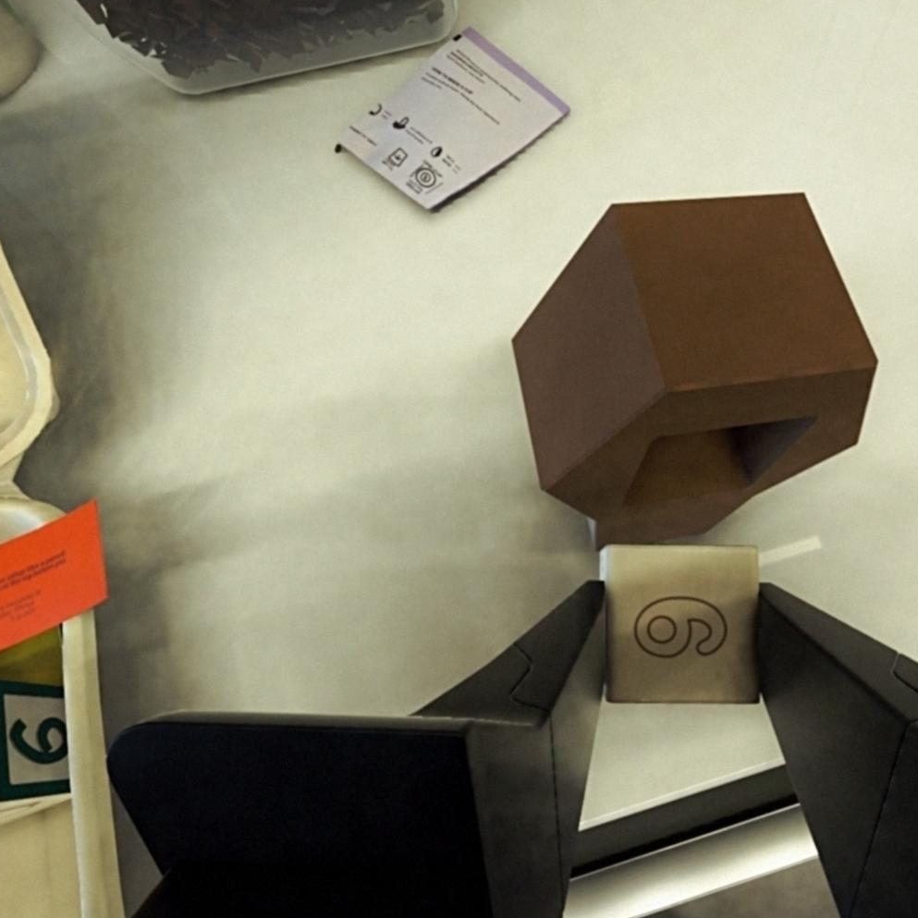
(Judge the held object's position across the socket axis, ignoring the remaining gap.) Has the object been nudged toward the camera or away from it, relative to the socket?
Away from it

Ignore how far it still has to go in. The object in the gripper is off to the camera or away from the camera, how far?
Away from the camera, 10 mm.

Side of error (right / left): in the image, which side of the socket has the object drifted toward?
Left

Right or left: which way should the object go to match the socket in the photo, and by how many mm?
Right, 13 mm

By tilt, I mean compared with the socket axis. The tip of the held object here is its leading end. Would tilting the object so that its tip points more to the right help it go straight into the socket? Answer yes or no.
no

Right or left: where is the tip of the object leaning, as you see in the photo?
right

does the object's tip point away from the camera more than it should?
no

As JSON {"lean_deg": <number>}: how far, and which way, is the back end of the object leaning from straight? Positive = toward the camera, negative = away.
{"lean_deg": -9}
